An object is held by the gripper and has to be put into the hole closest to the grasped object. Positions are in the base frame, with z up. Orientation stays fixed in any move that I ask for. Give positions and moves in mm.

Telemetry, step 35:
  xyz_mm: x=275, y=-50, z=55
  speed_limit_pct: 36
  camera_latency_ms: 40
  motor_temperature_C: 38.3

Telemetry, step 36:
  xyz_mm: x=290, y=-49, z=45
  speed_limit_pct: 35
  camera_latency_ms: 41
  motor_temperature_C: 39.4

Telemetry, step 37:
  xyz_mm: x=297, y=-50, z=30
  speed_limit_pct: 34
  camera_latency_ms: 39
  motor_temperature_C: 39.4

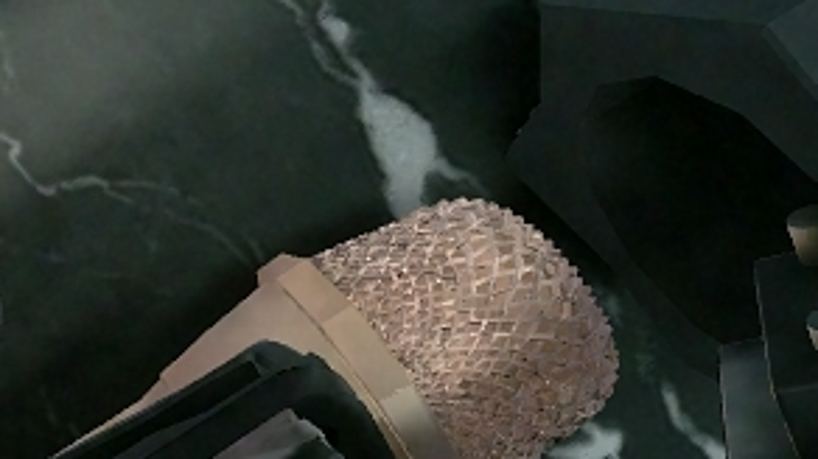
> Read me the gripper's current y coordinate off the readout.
-50 mm
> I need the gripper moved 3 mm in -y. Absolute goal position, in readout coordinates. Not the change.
x=297, y=-53, z=30
